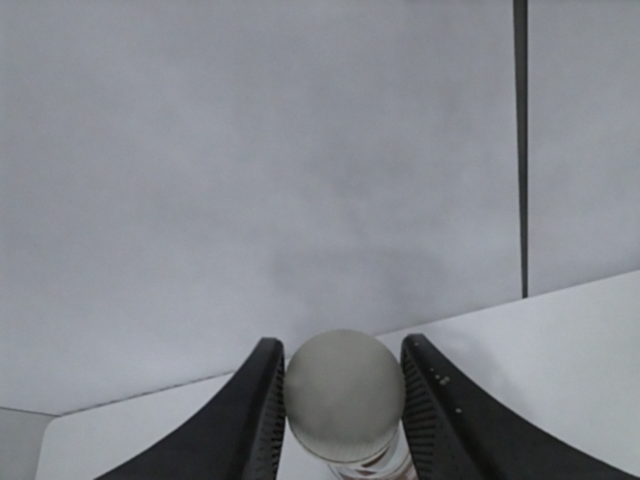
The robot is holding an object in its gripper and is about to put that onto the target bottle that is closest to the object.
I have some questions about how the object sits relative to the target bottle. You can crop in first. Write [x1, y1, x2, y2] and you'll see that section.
[280, 280, 480, 480]
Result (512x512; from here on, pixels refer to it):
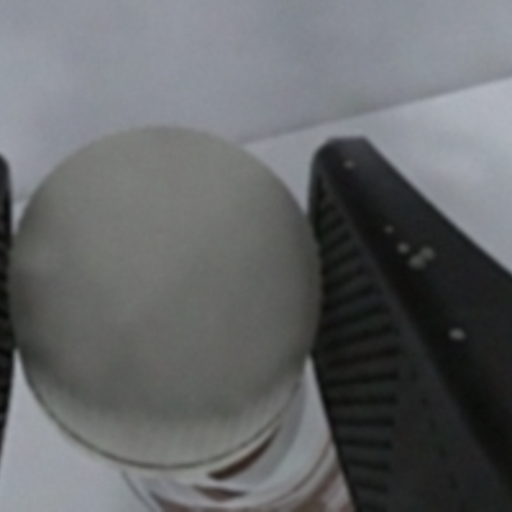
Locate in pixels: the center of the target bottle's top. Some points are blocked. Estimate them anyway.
(196, 378)
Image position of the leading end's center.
(161, 320)
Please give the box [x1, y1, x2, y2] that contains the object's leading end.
[16, 187, 307, 478]
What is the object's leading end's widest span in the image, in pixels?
296 px
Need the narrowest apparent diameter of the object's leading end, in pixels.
286 px
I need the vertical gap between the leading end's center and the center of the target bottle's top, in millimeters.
9.5 mm
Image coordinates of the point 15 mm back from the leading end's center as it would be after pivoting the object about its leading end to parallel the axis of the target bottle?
(109, 297)
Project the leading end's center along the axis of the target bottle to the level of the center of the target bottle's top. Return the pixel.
(188, 332)
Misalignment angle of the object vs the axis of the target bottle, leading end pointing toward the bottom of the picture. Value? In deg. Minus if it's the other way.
+20
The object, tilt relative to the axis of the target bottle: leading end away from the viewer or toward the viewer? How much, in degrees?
away, 15°
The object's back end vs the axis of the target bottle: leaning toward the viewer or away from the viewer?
toward
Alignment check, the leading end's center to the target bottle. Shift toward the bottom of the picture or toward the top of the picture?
down
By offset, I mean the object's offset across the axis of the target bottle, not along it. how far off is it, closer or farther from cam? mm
farther, 2.5 mm
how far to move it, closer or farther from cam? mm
closer, 2.5 mm
